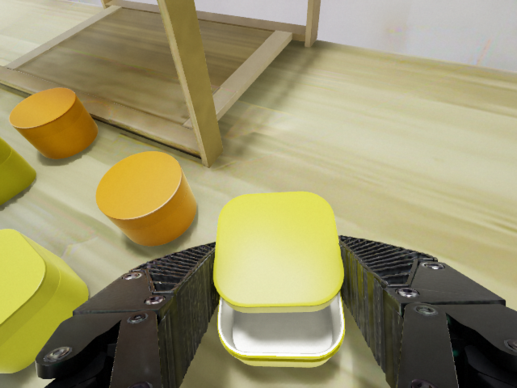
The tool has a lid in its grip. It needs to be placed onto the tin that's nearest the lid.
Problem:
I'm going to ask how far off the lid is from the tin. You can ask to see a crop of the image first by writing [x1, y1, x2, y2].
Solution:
[90, 68, 410, 388]
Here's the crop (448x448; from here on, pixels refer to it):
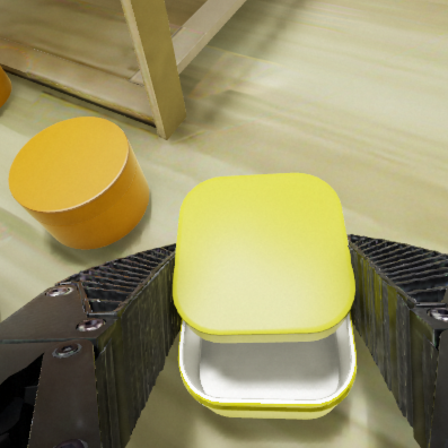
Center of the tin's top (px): x=264, y=309
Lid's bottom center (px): x=261, y=257
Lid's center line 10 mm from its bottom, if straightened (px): x=260, y=244
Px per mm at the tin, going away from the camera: 3.2
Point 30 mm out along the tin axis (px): x=260, y=272
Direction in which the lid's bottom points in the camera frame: [0.09, 0.57, 0.82]
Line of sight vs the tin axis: 17 deg
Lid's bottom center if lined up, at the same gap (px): x=264, y=308
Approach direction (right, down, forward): [0.10, 0.59, 0.80]
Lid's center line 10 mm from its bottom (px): x=260, y=245
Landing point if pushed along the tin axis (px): x=261, y=258
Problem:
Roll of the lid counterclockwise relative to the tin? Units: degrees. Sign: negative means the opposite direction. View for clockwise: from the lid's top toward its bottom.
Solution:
1
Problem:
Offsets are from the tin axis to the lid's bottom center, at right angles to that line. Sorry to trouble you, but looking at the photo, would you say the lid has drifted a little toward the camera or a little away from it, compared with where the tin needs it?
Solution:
away
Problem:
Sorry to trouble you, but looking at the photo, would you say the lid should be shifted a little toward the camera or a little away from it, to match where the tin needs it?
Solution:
toward
